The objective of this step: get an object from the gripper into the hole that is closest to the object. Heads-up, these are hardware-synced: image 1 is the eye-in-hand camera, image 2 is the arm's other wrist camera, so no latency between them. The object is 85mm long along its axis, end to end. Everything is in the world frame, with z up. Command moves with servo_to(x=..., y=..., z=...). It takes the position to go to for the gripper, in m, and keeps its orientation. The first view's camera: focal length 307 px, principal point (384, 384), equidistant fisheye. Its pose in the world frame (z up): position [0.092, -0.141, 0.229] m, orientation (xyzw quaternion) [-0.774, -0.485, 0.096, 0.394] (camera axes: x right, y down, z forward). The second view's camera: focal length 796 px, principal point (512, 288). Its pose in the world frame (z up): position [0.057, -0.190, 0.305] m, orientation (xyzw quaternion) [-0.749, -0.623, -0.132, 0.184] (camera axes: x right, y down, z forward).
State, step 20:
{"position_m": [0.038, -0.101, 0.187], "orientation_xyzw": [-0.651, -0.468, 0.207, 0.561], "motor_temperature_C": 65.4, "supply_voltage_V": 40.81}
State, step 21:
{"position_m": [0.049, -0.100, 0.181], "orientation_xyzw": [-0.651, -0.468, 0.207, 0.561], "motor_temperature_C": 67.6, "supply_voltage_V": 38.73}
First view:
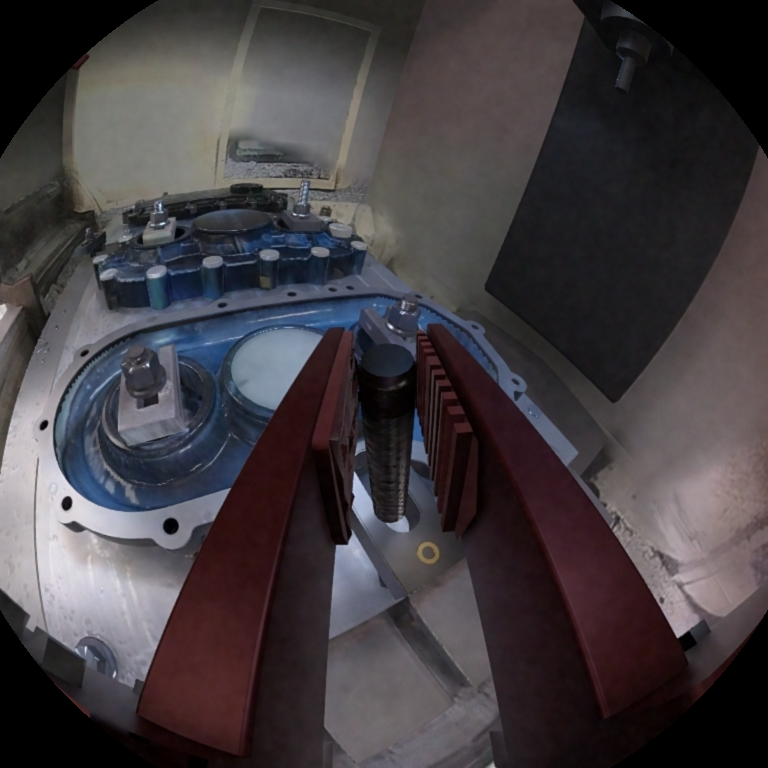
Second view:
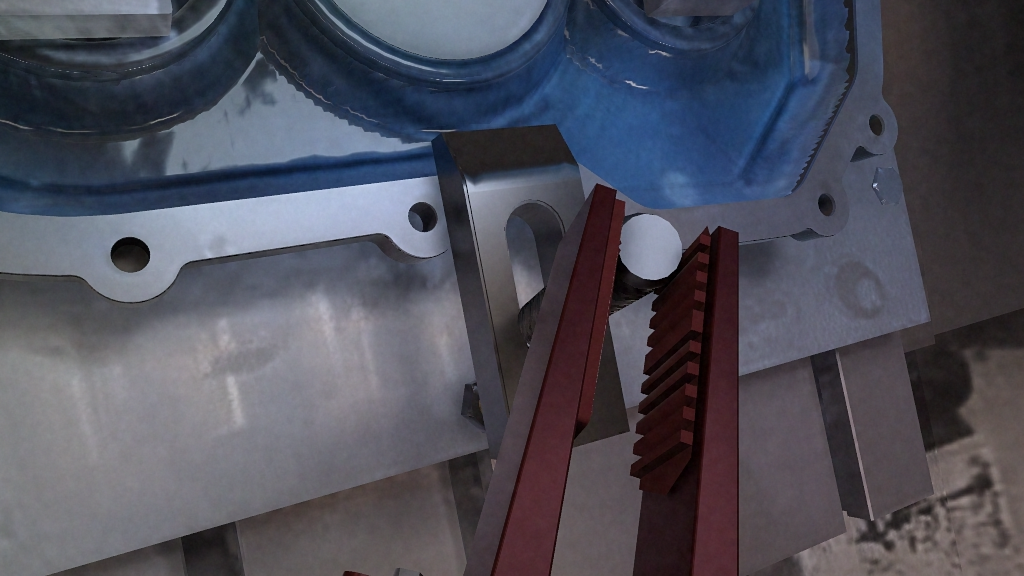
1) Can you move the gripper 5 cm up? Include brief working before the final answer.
Now at [0.049, -0.100, 0.181]
Move by [0.000, 0.000, 0.050]
x: 0.049 + 0.000 = 0.049
y: -0.100 + 0.000 = -0.100
z: 0.181 + 0.050 = 0.231
Answer: servo_to(x=0.049, y=-0.100, z=0.231)
